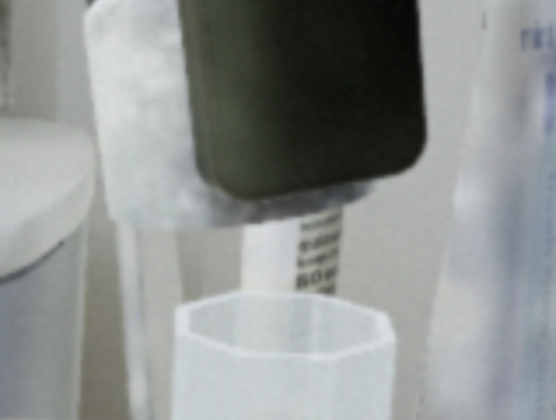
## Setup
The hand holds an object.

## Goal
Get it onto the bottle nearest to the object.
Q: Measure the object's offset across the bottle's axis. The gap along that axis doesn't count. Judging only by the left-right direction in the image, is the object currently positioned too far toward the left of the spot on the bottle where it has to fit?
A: Yes
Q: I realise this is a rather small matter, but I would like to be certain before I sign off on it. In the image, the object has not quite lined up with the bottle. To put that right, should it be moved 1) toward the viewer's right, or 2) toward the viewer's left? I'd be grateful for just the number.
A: 1
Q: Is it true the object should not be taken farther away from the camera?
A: Yes
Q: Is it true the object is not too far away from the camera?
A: No
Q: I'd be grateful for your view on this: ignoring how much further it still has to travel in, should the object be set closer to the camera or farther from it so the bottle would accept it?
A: closer
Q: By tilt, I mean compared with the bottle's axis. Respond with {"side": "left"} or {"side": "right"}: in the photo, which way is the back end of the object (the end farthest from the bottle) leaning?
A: {"side": "left"}
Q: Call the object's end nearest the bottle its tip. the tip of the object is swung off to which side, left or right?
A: right
